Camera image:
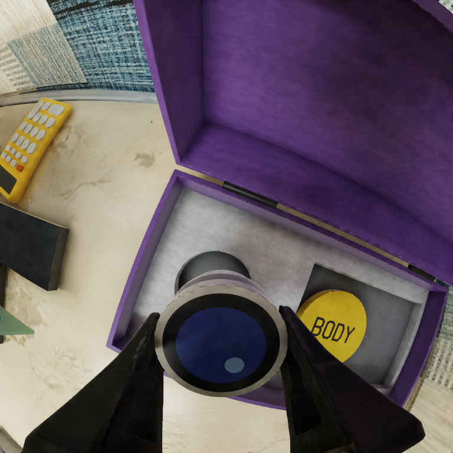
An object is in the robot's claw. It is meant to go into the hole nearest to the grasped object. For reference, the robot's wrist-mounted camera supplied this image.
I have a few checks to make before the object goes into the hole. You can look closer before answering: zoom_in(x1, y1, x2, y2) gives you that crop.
zoom_in(140, 200, 320, 380)
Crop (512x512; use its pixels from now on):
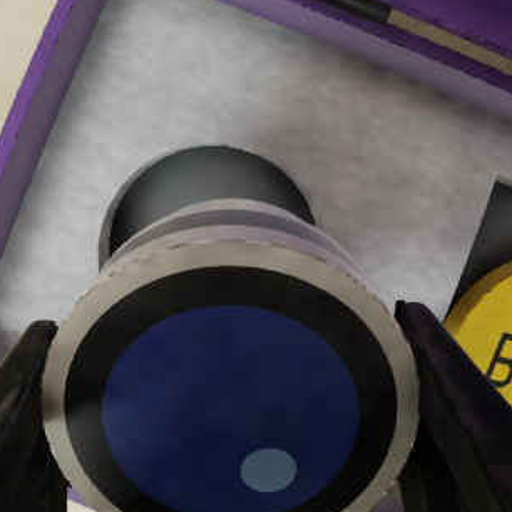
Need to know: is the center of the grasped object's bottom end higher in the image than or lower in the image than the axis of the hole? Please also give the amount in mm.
Lower, 8.0 mm
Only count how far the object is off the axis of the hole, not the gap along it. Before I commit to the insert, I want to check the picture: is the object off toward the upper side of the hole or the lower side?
It's off toward the lower side in the picture.
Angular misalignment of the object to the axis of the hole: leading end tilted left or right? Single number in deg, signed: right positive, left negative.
1
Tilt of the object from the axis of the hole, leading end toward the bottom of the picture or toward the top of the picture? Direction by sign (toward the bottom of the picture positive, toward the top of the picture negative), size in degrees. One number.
-7
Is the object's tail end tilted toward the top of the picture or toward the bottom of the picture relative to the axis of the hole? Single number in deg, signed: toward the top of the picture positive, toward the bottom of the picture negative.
-7
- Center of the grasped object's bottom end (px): (232, 313)
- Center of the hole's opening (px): (211, 258)
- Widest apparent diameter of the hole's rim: 230 px
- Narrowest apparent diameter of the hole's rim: 224 px
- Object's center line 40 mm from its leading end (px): (230, 403)
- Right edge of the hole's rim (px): (327, 257)
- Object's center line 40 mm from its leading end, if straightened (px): (233, 371)
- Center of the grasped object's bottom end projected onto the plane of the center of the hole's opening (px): (231, 289)
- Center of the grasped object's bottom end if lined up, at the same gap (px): (208, 276)
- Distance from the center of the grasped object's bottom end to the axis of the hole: 9.4 mm
